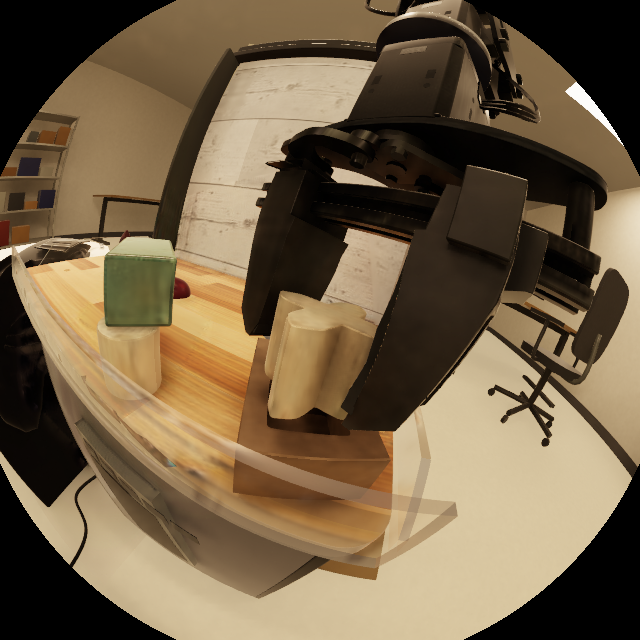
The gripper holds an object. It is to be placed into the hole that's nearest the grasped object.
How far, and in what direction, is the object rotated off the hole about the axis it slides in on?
6.6 degrees counterclockwise
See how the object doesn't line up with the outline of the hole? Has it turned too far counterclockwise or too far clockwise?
counterclockwise
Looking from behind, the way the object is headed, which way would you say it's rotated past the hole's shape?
Counterclockwise.
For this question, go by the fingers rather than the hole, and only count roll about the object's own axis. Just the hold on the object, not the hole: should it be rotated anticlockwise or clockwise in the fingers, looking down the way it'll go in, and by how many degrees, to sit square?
Anticlockwise, 30.6°
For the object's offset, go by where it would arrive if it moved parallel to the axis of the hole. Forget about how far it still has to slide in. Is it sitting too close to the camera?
Yes
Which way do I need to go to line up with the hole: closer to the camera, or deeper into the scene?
Deeper into the scene.
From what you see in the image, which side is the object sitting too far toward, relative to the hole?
The left
